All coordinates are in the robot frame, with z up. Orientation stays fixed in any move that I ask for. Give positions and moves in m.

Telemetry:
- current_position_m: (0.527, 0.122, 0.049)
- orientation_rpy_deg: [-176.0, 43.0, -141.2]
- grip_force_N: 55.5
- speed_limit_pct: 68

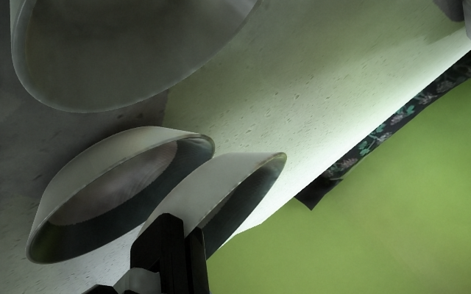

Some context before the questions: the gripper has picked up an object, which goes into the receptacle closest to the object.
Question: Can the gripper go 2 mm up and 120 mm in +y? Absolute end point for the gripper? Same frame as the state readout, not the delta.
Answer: (0.527, 0.242, 0.051)
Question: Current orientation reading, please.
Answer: [-176.0, 43.0, -141.2]
